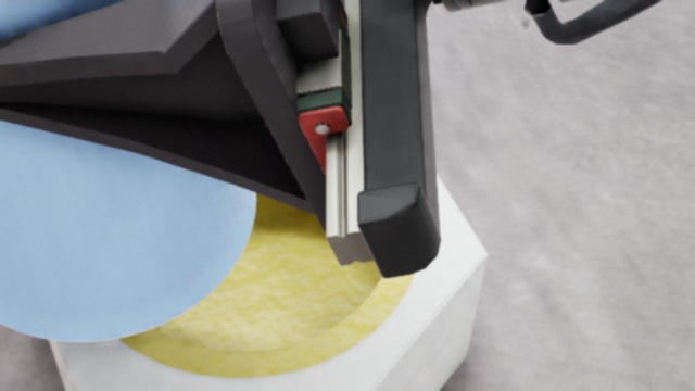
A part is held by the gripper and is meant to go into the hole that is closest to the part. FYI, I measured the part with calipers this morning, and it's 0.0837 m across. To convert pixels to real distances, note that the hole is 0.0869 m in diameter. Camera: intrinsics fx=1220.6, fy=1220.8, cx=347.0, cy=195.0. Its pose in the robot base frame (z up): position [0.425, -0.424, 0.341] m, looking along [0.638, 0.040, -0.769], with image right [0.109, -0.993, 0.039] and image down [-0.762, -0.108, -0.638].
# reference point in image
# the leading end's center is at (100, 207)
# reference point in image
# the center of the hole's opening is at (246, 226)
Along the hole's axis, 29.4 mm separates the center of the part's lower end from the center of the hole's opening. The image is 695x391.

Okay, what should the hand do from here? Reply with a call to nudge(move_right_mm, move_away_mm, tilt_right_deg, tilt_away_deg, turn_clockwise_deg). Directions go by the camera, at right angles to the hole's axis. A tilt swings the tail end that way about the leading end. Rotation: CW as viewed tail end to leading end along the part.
nudge(39.8, 11.0, 2, 3, 0)

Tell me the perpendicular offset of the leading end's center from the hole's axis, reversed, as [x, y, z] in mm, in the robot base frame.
[21.7, -35.2, 0.0]

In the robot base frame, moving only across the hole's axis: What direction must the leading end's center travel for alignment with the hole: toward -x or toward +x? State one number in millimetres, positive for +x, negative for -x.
21.7

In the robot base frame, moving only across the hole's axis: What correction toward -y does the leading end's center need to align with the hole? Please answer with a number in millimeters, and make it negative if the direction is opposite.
35.2

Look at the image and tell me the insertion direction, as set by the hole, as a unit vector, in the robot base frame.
[0.00, 0.00, -1.00]

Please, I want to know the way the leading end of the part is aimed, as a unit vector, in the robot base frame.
[0.05, -0.03, -1.00]
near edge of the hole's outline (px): (265, 349)
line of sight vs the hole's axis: 38 degrees
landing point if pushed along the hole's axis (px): (112, 271)
